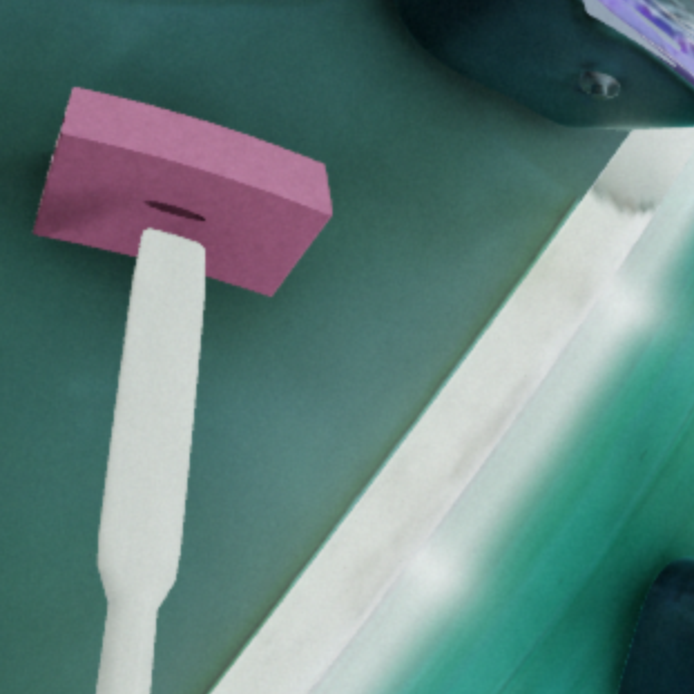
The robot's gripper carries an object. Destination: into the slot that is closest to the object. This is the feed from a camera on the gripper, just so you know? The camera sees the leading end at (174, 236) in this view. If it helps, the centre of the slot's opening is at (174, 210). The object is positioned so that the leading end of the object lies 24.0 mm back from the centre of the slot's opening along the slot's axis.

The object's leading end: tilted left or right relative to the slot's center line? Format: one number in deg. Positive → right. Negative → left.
+2

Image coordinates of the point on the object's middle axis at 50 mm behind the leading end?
(159, 383)

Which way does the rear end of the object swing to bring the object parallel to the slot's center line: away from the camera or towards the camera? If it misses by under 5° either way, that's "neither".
neither

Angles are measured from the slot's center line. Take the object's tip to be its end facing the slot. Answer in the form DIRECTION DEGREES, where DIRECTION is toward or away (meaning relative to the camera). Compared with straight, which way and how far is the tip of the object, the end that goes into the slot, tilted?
toward 2

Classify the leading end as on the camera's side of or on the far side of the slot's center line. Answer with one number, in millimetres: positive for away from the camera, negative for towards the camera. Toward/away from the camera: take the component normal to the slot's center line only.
-10.0

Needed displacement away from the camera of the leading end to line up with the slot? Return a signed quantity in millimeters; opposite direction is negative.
+10.0

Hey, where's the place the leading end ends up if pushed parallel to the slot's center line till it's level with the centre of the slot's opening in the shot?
(177, 184)

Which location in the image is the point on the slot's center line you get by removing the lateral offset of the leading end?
(171, 262)

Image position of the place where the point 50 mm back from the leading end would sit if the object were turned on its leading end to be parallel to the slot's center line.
(165, 380)
